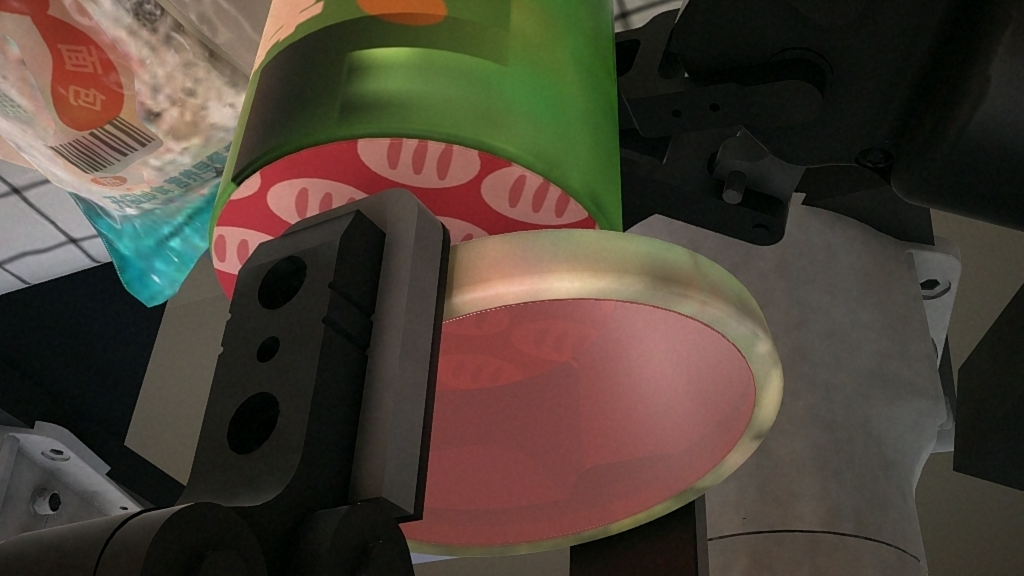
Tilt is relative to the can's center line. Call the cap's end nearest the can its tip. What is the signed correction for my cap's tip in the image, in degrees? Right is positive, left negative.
10°
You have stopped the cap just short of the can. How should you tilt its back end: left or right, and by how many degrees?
Left, 10°
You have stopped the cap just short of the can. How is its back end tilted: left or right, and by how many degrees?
Right, 10°
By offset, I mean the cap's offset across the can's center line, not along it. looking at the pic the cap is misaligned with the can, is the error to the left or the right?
to the right
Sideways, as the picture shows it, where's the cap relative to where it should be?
Too far right
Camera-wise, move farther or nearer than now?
Farther
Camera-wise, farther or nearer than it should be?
Nearer
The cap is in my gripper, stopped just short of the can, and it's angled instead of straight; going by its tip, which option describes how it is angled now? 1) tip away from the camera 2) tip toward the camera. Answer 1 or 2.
1
